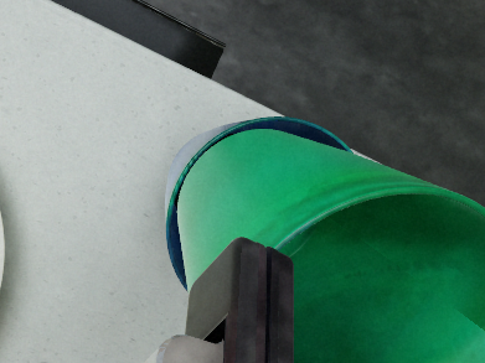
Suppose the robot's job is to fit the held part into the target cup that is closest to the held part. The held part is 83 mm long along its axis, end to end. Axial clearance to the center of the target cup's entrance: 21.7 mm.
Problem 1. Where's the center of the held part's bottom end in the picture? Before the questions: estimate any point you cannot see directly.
[253, 203]

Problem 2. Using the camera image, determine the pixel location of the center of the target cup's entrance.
[273, 225]

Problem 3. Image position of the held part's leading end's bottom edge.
[247, 273]

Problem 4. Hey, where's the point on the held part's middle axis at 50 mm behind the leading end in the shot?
[316, 278]

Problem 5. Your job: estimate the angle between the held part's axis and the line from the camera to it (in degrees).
31.3°

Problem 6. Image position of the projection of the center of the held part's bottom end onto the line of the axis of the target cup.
[293, 241]

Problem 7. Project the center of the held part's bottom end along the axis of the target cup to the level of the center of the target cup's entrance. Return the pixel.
[236, 190]

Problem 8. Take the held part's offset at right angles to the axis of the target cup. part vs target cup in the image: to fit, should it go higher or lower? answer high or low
low

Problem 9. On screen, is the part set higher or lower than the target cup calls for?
higher

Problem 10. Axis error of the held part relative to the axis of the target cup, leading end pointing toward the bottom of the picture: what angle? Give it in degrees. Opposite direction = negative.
-11.3

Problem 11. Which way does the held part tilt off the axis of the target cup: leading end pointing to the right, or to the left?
left

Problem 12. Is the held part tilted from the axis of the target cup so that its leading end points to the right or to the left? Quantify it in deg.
left, 4.3°
